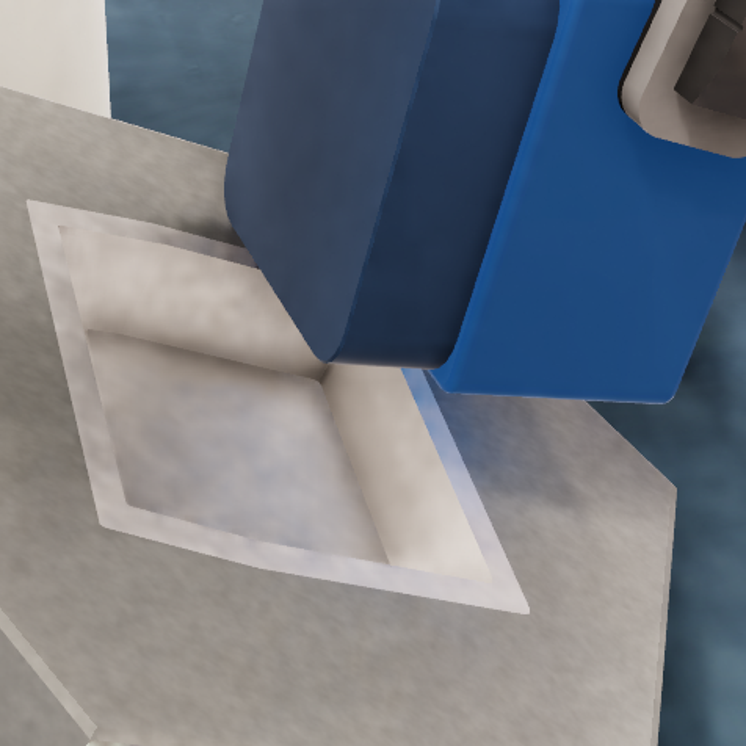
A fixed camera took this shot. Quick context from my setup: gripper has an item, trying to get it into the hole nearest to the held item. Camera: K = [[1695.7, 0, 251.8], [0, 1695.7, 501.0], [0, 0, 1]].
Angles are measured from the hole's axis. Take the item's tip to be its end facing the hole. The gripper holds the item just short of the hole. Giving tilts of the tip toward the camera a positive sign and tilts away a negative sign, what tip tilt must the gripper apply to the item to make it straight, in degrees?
-3°

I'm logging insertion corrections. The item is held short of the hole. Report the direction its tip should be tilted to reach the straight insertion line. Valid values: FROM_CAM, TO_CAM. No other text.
FROM_CAM

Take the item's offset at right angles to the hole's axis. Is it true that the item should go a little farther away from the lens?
No

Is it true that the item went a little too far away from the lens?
Yes

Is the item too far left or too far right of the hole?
right

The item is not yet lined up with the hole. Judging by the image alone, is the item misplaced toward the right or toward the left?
Toward the right

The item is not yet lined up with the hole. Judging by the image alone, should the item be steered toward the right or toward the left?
Toward the left

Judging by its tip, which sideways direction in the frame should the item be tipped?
Left

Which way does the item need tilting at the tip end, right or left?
Left

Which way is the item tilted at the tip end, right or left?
Right
